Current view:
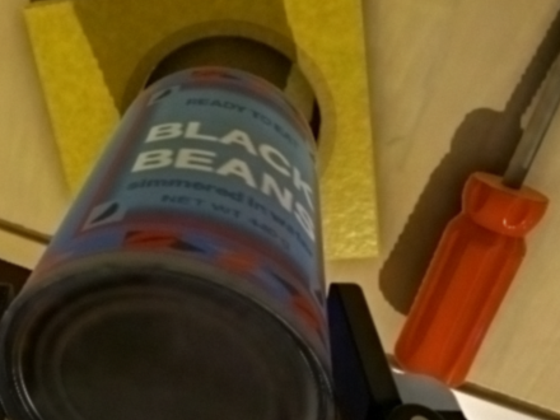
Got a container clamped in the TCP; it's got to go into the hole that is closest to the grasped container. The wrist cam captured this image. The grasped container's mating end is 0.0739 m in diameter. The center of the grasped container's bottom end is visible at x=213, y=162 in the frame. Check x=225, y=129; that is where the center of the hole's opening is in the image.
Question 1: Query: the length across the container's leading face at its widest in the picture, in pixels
202 px

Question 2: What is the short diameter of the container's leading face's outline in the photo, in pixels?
178 px

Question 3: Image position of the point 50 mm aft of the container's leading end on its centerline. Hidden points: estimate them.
x=195, y=239

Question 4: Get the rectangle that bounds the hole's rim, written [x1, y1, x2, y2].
[134, 35, 321, 213]

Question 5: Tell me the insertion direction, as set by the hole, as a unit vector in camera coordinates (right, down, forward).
[0.20, -0.38, 0.90]

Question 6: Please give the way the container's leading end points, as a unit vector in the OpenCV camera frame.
[0.19, -0.47, 0.86]

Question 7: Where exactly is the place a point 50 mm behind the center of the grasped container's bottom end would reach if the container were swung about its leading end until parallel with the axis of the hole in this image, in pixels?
x=193, y=224

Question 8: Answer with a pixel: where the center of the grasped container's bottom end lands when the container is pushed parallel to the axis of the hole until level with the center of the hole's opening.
x=221, y=138

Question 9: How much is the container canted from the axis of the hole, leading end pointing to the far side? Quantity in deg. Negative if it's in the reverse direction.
-5

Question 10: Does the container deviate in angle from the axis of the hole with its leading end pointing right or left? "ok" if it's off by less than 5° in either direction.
ok

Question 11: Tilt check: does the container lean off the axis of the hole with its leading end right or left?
left

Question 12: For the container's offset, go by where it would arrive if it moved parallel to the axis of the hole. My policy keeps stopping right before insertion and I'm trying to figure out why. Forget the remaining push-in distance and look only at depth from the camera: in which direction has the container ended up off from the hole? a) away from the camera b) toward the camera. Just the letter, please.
a

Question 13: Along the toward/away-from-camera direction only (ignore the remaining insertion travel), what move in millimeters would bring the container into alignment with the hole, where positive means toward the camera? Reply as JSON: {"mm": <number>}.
{"mm": 4}
